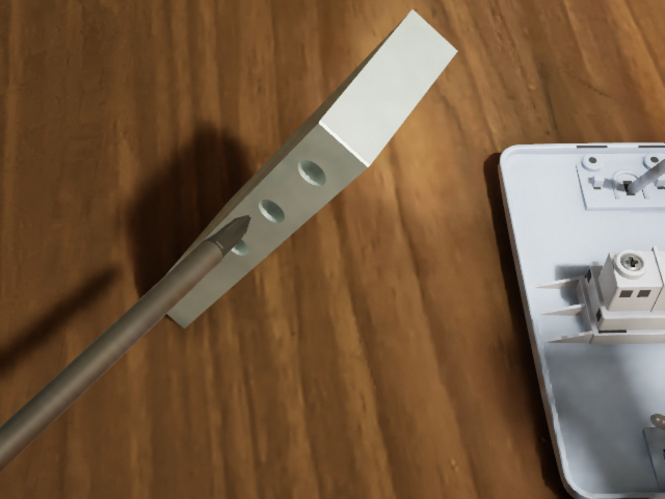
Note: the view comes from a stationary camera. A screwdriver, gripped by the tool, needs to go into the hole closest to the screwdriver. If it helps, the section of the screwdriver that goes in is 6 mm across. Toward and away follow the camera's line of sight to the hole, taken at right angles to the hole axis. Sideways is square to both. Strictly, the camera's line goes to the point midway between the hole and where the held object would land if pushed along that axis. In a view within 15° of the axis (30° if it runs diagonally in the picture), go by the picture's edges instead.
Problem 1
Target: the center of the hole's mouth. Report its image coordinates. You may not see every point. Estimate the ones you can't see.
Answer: (271, 211)
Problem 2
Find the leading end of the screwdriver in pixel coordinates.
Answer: (248, 217)
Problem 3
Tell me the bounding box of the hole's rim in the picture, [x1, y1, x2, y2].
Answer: [258, 199, 284, 222]
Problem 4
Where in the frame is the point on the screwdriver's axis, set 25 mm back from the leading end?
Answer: (184, 277)
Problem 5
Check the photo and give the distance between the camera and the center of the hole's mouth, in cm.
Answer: 27.1 cm
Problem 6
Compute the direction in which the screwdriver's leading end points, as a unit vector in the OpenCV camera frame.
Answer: [0.49, -0.52, 0.70]
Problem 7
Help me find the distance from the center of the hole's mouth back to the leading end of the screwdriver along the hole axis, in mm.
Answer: 6
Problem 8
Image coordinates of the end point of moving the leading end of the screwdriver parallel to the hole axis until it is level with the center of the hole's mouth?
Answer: (262, 200)
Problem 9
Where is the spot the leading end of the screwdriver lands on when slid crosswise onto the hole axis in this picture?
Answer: (257, 228)
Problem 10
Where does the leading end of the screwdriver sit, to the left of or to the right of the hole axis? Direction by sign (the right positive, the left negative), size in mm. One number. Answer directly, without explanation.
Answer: -3
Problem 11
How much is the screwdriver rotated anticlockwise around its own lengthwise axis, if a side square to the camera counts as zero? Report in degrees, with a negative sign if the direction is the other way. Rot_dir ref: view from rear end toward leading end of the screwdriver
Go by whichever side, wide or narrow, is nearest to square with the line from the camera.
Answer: -6
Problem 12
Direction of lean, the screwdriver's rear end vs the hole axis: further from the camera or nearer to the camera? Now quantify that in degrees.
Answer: 10 degrees nearer
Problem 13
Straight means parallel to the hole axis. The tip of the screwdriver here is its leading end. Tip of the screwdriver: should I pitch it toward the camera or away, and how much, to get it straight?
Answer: Toward, 10°
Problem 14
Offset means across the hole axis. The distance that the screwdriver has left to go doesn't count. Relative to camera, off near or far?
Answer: Near
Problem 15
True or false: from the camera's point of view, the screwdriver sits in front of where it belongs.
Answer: True
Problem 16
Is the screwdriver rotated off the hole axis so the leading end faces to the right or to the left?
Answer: right
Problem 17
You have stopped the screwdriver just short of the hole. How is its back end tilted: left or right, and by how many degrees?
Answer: Left, 5°
